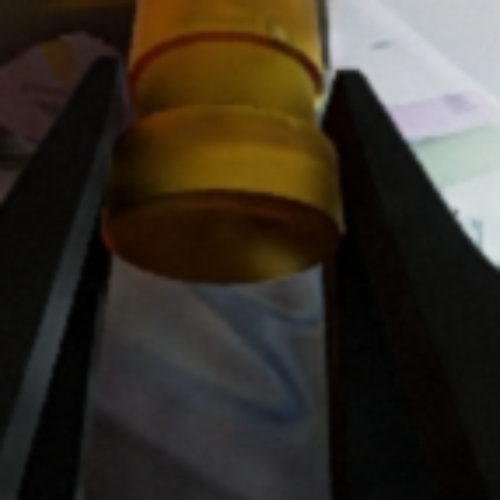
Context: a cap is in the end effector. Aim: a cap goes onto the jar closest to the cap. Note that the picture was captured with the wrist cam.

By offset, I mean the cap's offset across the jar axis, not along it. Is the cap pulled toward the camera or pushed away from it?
pulled

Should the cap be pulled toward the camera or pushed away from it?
pushed

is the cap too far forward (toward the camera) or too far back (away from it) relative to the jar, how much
too far forward, 2.2 mm
